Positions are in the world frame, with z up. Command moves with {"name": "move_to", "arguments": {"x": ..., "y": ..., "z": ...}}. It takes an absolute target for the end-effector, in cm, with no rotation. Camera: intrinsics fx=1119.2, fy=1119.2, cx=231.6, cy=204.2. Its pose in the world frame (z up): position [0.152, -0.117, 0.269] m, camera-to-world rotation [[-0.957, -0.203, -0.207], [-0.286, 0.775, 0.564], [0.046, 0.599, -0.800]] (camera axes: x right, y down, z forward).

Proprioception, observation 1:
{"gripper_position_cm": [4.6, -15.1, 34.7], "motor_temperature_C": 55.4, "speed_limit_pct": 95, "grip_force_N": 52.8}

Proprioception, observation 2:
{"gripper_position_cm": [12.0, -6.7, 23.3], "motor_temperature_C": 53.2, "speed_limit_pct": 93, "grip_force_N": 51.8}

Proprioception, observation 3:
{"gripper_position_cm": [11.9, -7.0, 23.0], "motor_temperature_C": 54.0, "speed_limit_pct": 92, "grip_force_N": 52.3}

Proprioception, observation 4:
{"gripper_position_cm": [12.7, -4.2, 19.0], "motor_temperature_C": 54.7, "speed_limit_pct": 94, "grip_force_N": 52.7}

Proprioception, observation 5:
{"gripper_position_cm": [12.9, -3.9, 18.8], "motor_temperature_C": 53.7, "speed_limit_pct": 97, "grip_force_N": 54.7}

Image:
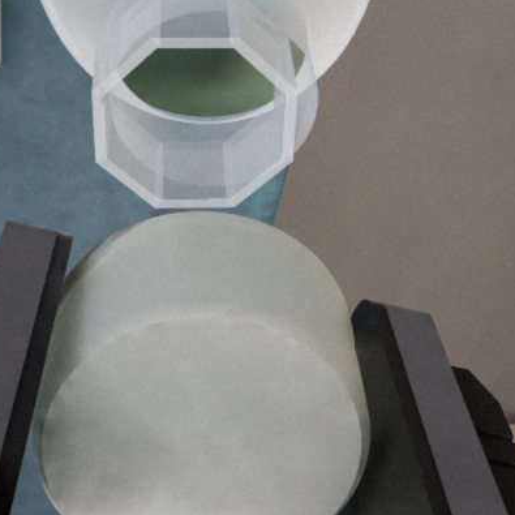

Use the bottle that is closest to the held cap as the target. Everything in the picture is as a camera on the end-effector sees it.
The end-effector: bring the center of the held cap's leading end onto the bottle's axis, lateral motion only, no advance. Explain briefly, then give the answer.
Now at [12.9, -3.9, 18.8]
Move by [0.2, -0.7, 0.0]
x: 12.9 + 0.2 = 13.1
y: -3.9 - 0.7 = -4.6
z: 18.8 + 0.0 = 18.8
So: {"name": "move_to", "arguments": {"x": 13.1, "y": -4.6, "z": 18.8}}
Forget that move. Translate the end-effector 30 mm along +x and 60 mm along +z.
{"name": "move_to", "arguments": {"x": 15.9, "y": -3.9, "z": 24.8}}
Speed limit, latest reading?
97%
